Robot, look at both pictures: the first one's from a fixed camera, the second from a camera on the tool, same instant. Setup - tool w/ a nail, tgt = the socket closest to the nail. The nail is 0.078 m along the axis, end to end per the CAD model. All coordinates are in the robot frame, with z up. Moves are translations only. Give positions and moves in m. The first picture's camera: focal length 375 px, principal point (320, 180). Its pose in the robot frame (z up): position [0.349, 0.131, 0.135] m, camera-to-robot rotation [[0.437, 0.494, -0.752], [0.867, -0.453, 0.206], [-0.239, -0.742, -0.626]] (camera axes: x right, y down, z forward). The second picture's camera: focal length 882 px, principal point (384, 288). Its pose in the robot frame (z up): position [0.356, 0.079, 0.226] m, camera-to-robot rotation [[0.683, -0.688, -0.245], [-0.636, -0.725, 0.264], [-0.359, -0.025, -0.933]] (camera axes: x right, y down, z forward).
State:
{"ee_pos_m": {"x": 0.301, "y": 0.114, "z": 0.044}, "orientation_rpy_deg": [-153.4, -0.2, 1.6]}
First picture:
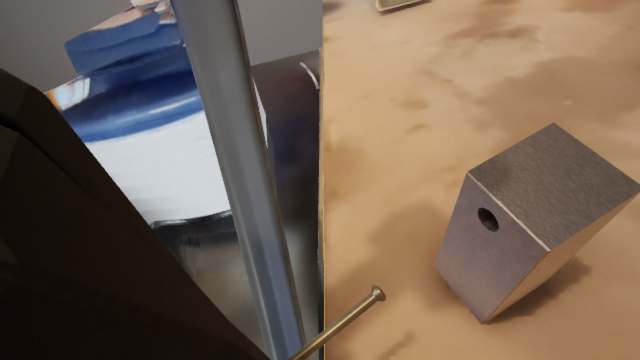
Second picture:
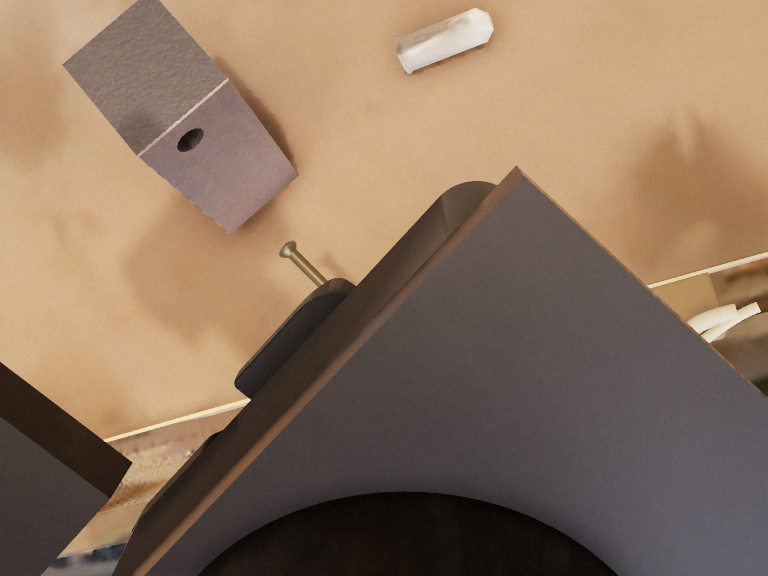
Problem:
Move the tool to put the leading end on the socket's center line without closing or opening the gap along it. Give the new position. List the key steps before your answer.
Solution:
Now at {"x": 0.301, "y": 0.114, "z": 0.044}
Move by {"x": 0.000, "y": 0.000, "z": 0.002}
x: 0.301 + 0.000 = 0.301
y: 0.114 + 0.000 = 0.114
z: 0.044 + 0.002 = 0.046
Answer: {"x": 0.301, "y": 0.114, "z": 0.046}
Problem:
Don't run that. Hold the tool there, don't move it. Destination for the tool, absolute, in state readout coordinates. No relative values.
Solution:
{"x": 0.301, "y": 0.114, "z": 0.044}
